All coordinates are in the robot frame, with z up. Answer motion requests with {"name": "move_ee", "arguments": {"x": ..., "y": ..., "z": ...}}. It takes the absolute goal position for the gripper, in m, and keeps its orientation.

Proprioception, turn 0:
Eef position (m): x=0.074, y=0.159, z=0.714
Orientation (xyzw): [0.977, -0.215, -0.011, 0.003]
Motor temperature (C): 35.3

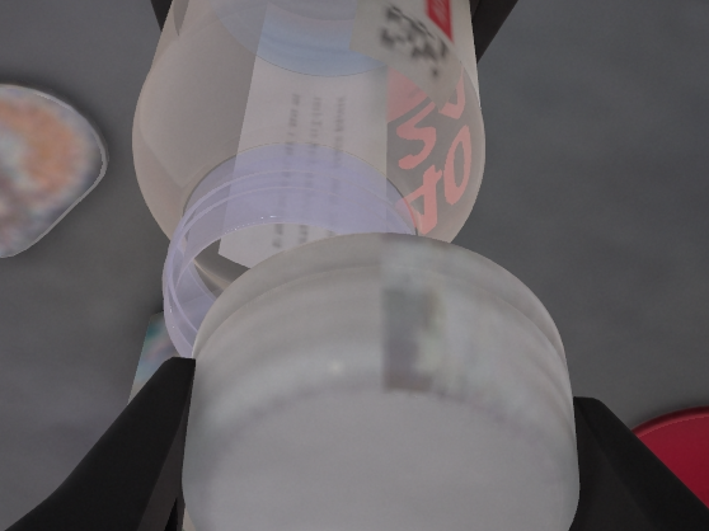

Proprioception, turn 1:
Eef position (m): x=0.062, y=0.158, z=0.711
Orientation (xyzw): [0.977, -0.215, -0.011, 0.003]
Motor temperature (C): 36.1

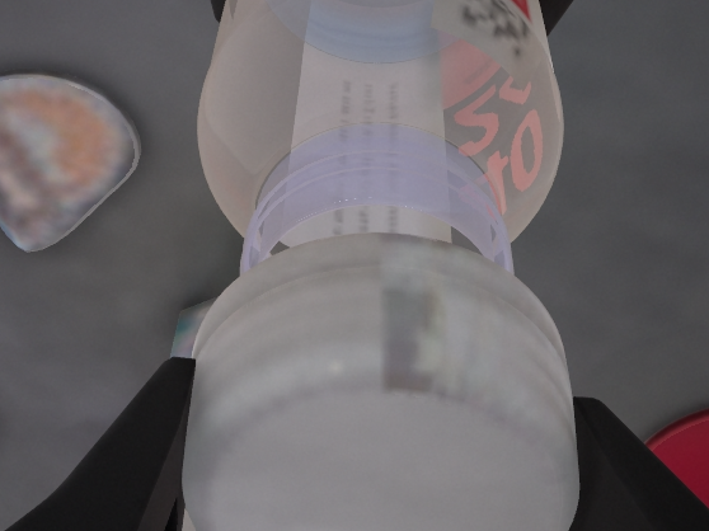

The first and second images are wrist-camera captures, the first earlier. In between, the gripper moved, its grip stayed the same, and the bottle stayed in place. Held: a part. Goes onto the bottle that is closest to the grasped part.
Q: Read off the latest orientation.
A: [0.977, -0.215, -0.011, 0.003]
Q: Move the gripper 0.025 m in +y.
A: {"name": "move_ee", "arguments": {"x": 0.062, "y": 0.183, "z": 0.711}}
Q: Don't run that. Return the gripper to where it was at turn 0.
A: {"name": "move_ee", "arguments": {"x": 0.074, "y": 0.159, "z": 0.714}}
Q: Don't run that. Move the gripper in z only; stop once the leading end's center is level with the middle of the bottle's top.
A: {"name": "move_ee", "arguments": {"x": 0.062, "y": 0.158, "z": 0.690}}
